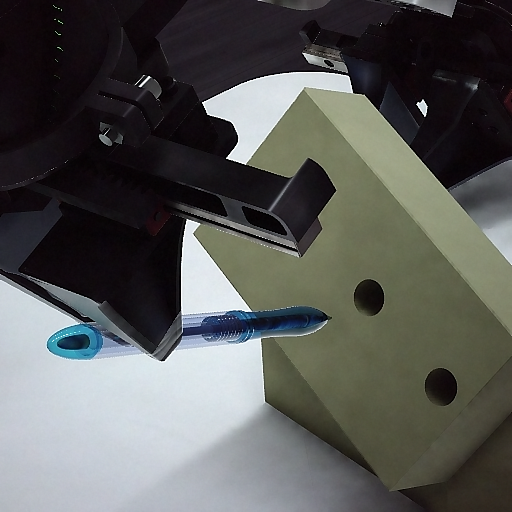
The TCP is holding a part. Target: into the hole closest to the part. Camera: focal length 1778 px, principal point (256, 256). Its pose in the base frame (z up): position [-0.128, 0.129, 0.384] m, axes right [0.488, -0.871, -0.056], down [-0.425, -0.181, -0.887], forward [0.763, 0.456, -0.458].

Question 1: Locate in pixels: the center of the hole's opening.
(368, 297)

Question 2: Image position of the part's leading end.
(331, 317)

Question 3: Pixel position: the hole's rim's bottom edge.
(369, 316)

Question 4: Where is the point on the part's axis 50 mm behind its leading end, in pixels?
(244, 326)

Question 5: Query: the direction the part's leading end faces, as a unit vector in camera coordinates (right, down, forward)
[0.58, -0.02, 0.81]

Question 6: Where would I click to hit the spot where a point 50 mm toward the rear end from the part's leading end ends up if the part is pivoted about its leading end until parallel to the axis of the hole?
(237, 321)

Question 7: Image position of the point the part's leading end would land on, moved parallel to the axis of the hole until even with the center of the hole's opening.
(363, 316)

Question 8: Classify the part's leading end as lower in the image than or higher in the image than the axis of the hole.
Lower

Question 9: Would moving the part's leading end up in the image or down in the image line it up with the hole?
Up

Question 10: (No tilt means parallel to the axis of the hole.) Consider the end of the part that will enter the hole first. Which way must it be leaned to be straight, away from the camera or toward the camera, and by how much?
Toward the camera, 3°

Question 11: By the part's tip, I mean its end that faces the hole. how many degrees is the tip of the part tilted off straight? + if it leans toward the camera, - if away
-3°

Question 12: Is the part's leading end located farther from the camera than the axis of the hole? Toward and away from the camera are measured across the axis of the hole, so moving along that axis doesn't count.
Yes

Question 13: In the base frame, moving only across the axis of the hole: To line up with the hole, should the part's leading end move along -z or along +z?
+z

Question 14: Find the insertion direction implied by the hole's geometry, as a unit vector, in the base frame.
[0.90, -0.18, -0.40]

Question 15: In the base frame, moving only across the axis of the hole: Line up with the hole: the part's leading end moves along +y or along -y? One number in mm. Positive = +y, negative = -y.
-0.9

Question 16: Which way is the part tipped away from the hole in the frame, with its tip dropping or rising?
rising

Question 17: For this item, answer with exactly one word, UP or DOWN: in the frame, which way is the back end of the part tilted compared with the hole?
DOWN
